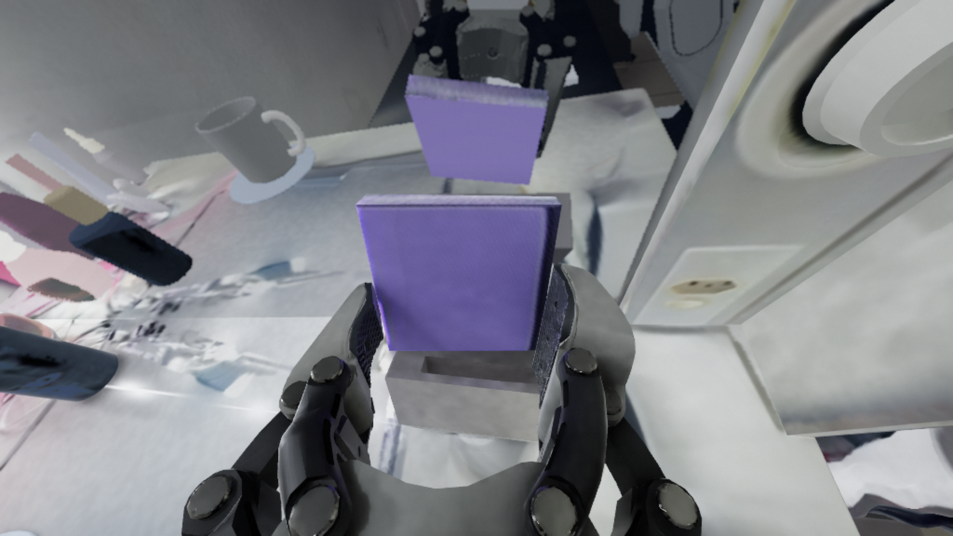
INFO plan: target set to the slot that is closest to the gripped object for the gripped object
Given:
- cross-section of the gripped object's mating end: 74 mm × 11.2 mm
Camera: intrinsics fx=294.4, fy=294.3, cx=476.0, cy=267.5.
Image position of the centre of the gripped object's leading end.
(463, 344)
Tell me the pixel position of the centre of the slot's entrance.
(483, 370)
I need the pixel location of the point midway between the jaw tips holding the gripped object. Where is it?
(462, 284)
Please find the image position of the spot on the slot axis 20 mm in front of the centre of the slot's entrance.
(483, 348)
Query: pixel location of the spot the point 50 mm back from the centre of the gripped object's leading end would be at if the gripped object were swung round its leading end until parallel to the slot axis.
(460, 264)
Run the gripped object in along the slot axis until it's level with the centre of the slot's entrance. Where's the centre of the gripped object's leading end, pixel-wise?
(465, 382)
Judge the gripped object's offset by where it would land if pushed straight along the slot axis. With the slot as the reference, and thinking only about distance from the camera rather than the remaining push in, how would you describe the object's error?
Closer to the camera than the target
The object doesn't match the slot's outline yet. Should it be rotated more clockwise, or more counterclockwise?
It should be rotated more clockwise.
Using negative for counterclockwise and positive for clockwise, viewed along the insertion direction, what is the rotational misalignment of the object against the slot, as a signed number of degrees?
-7.2°
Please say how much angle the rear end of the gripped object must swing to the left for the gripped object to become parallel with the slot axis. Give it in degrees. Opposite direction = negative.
0.6
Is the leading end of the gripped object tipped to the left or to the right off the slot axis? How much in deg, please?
Left, 0.6 degrees
